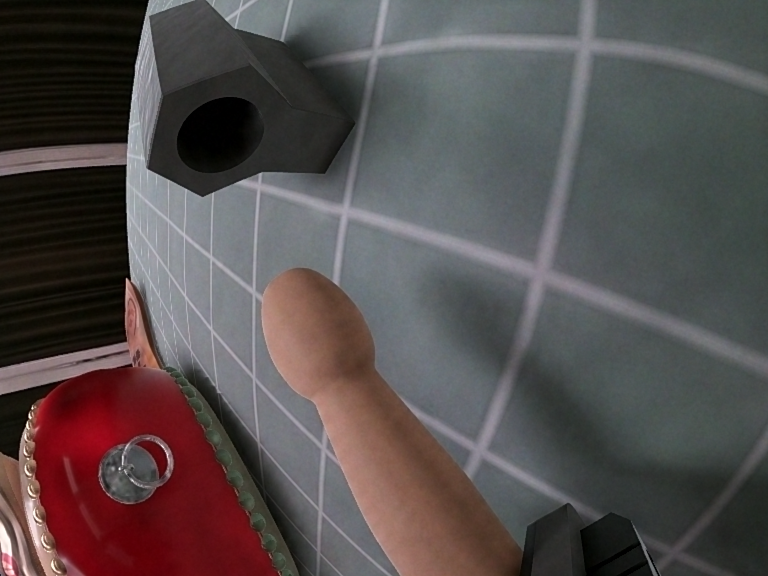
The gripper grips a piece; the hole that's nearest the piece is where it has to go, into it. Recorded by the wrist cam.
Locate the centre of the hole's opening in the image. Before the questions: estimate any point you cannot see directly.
(221,137)
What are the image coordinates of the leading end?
(285,278)
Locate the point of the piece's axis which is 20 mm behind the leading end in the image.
(351,396)
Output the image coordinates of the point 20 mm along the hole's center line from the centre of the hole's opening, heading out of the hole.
(251,204)
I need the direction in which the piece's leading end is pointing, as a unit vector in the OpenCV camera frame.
[-0.52, -0.78, 0.33]
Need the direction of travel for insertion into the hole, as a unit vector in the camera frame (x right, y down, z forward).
[-0.51, -0.79, 0.33]
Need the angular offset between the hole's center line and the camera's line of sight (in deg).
37°
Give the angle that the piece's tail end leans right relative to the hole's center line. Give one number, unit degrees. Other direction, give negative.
1
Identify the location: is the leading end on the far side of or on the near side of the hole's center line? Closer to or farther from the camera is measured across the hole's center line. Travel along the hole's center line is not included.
Far side
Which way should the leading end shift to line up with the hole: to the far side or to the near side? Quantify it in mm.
Near side, 2 mm
